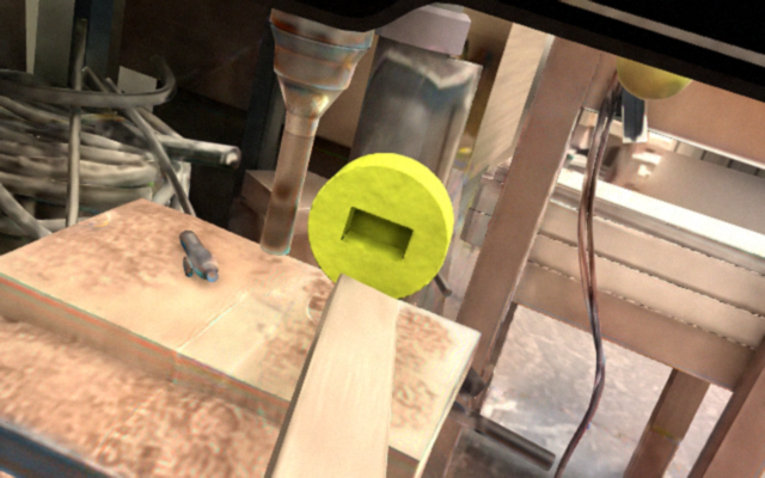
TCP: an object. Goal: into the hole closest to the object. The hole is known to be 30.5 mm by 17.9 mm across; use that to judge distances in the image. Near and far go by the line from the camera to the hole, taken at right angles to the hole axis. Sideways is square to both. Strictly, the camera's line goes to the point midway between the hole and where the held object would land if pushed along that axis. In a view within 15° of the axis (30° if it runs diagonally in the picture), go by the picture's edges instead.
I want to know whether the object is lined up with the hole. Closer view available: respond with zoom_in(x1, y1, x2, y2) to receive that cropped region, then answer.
zoom_in(190, 128, 540, 478)
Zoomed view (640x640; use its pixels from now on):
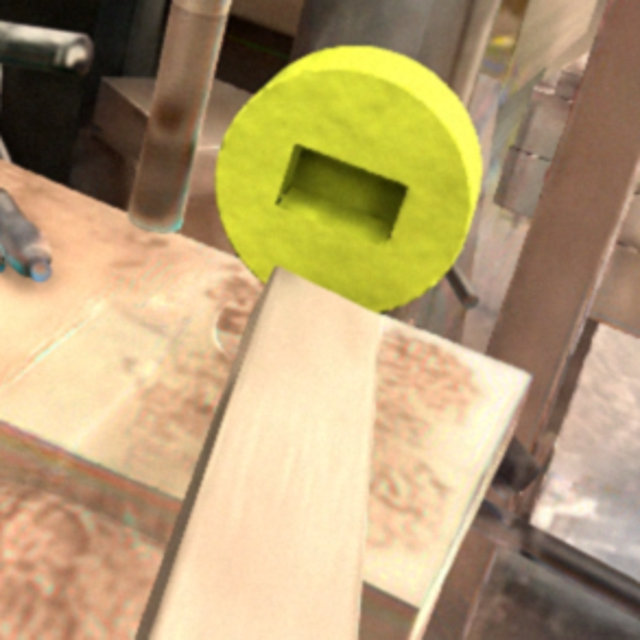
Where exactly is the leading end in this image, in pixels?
[315, 317]
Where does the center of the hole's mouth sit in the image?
[340, 196]
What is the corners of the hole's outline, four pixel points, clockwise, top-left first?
[295, 143], [408, 186], [386, 248], [274, 205]
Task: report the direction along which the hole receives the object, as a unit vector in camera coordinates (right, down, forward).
[0.19, -0.32, 0.93]
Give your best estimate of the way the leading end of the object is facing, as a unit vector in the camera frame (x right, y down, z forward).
[0.05, -0.27, 0.96]
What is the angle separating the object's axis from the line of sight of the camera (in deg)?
21.4°
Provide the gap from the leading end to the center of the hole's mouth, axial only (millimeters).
34 mm
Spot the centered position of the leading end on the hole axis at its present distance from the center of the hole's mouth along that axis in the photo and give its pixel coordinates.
[311, 243]
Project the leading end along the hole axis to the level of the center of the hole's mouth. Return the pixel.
[344, 263]
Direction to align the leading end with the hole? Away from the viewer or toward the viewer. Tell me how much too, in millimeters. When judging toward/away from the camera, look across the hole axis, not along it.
Toward, 16 mm
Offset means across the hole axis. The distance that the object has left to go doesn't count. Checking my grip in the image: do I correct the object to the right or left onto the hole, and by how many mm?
Left, 9 mm
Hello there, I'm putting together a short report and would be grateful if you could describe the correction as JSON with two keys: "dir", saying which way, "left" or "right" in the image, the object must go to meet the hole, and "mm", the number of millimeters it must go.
{"dir": "left", "mm": 9}
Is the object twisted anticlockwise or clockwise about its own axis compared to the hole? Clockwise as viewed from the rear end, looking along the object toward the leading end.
Clockwise
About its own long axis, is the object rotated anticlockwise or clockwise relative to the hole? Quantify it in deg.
Clockwise, 7.5°
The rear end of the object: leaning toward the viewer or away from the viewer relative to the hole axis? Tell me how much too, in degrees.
Toward, 6.5°
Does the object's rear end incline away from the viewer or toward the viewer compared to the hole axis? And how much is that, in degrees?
Toward, 6.5°
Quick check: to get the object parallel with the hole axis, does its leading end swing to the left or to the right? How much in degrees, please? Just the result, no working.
Right, 5.5°
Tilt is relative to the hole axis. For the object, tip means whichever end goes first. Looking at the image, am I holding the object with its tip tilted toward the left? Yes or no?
Yes
